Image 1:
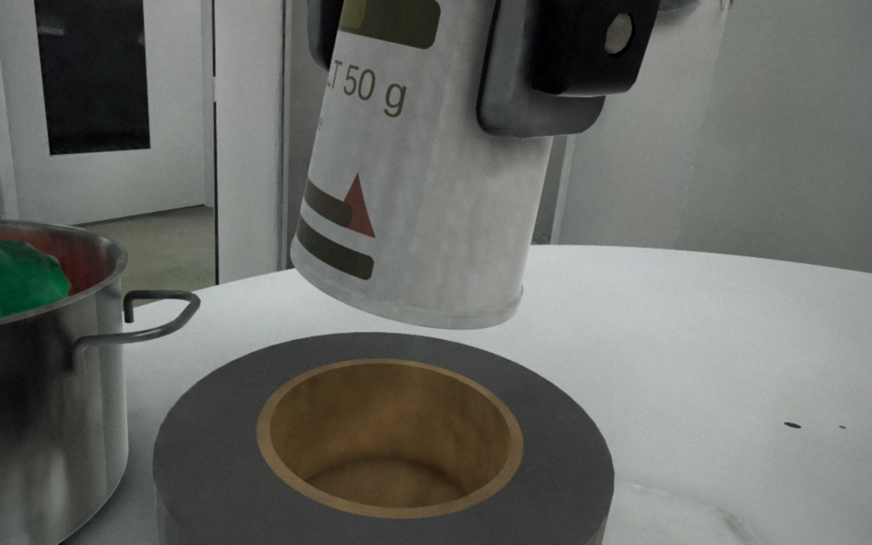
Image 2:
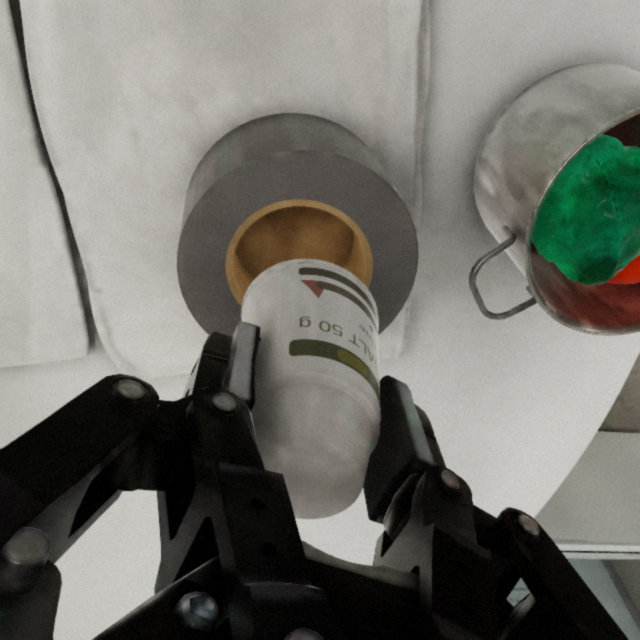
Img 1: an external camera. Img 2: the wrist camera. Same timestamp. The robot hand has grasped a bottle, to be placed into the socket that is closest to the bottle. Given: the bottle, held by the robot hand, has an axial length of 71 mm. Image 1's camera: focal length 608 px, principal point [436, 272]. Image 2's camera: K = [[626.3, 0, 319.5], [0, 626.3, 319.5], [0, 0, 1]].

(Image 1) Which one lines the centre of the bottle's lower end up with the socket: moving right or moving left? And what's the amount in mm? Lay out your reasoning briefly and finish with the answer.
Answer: Leading end at [406, 273], socket at [392, 421]
Gap along the axis ≈ 31.9 mm
Pushed straight in, it lands at [393, 419]
Its miss has a component of 1.3 px right
Scale that way ≈ 4.89 px/mm
Offset = 1.3 / 4.89 = 0.3 mm
Final answer: left, 0.3 mm
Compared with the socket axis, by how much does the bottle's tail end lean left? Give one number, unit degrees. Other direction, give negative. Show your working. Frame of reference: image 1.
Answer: Leading end at [406, 273]
30 mm back along its center line: [444, 114]
If it were straight, that would be at [420, 110]
The difference has a component of 24.6 px right
At about 5.77 px/mm, that's 24.6 / 5.77 = 4.3 mm
Its tail end leans asin(4.3 / 30) = 8° that way, so its leading end points left
Final answer: -8
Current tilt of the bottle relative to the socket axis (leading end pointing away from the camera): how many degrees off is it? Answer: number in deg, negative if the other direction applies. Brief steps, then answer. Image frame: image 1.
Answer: If it were straight, the bottle would be seen about 71° from end-on
It's seen about 70° from end-on
Its tail end leans 71 - 70 = 1° closer to the camera, so its leading end points farther from the camera
Final answer: 1
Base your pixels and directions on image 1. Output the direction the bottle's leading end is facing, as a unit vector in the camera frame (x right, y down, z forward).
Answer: [-0.24, 0.92, 0.32]
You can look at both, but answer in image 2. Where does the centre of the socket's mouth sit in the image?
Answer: [300, 270]
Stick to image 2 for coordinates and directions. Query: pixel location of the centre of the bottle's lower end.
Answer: [310, 318]
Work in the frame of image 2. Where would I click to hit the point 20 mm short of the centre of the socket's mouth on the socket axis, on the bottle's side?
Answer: [306, 297]
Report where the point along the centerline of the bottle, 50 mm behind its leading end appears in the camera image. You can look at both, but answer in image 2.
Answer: [305, 428]
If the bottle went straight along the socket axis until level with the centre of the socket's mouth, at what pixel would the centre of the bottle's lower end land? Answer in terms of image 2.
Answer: [300, 272]
